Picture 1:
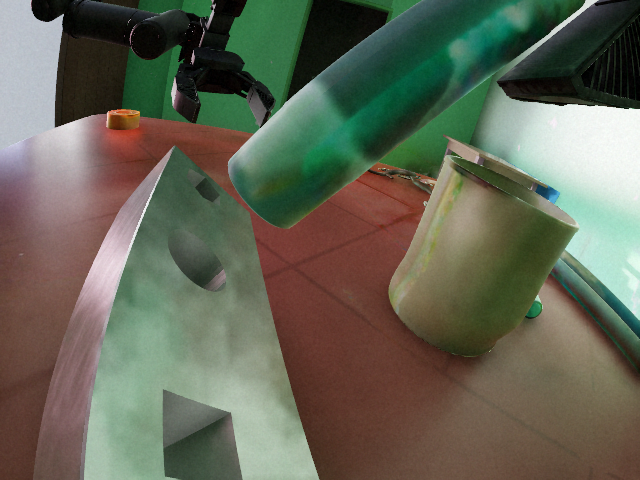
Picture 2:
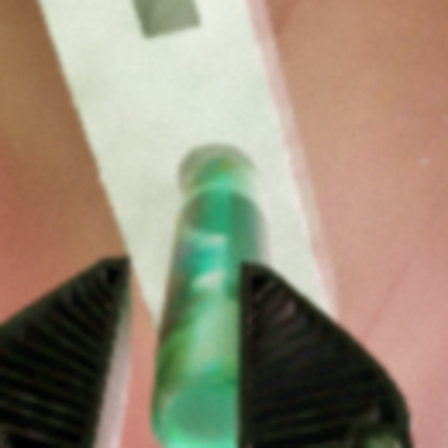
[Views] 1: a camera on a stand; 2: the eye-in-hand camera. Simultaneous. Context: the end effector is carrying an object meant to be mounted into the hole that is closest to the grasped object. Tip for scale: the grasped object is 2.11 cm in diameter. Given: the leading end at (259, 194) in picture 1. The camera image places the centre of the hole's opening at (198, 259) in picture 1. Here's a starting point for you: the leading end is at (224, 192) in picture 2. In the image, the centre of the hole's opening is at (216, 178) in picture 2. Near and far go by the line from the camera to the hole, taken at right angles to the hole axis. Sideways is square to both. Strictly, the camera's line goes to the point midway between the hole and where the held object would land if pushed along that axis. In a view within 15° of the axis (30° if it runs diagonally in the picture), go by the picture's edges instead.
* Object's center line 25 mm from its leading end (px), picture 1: (350, 116)
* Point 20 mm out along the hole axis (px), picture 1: (247, 213)
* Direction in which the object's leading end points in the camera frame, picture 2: [0.06, -0.33, 0.94]
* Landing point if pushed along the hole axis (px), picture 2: (229, 138)
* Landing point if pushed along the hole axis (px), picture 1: (176, 272)

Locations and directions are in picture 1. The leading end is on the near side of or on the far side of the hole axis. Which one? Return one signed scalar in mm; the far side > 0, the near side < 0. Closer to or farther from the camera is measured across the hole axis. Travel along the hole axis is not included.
-13.0

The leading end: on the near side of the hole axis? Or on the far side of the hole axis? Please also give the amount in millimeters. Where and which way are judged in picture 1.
Near side, 13.0 mm

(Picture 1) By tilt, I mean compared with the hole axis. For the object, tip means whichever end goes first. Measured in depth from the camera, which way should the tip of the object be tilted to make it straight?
Toward the camera

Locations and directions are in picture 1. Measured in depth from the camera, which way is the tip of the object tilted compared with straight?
Away from the camera
